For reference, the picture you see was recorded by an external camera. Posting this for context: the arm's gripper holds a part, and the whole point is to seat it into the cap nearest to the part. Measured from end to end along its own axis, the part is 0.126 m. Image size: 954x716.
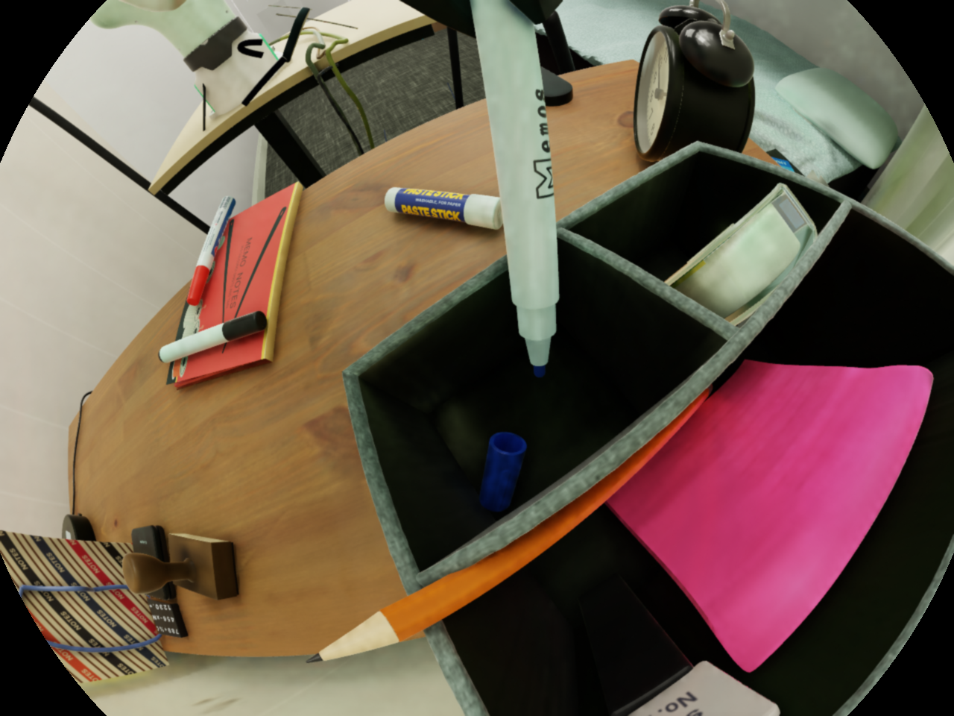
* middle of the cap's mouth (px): (508, 442)
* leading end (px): (539, 375)
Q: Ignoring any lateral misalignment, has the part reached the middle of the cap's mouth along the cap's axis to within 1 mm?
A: no
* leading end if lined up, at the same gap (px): (524, 369)
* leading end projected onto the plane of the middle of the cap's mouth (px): (521, 449)
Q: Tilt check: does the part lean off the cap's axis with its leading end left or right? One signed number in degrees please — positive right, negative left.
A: +12.6
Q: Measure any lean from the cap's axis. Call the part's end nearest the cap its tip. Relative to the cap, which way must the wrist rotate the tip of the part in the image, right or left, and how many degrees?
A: Left, 12.6 degrees
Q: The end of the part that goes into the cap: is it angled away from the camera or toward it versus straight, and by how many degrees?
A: Away from the camera, 13.6°
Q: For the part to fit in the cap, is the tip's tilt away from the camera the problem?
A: Yes
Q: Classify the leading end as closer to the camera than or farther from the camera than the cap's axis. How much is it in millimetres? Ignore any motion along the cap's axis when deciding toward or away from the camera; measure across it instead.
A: closer, 2 mm
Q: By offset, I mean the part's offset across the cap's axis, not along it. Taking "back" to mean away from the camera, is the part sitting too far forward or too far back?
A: too far forward
